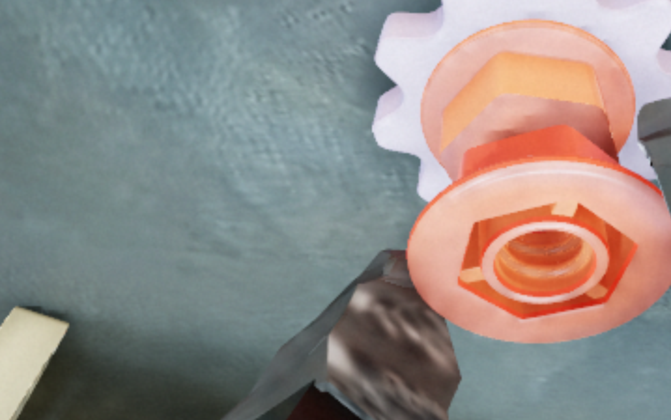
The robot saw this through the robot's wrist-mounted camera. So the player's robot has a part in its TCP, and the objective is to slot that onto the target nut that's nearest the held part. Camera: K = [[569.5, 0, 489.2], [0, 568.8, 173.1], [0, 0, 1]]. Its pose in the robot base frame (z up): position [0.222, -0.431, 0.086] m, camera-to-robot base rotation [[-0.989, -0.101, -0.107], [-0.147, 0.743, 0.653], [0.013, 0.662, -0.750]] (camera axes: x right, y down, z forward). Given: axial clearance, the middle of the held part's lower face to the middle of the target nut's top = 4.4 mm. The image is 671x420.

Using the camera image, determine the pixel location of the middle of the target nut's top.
(532,166)

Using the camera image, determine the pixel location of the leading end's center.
(538,199)

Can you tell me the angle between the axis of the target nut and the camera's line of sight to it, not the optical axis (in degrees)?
41 degrees

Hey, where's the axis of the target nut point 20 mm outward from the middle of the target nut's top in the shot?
(543,275)

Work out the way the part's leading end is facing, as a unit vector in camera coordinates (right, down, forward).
[-0.01, -0.66, 0.75]

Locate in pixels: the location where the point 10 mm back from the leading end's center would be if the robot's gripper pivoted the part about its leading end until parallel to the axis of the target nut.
(544,252)

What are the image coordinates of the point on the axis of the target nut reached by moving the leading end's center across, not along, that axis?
(534,187)

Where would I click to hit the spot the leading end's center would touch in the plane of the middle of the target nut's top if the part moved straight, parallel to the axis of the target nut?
(535,178)

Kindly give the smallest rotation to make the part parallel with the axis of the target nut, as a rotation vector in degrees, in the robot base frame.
[0, 0, 0]

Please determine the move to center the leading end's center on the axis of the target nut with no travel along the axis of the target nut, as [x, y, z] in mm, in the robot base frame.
[1.0, -2.2, 0.0]

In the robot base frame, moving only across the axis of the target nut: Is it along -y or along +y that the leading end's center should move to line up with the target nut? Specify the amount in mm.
-y, 2.2 mm

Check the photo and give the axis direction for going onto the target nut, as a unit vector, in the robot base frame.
[0.00, 0.00, -1.00]

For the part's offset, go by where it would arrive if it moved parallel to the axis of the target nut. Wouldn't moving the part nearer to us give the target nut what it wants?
Yes

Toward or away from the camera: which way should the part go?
Toward the camera
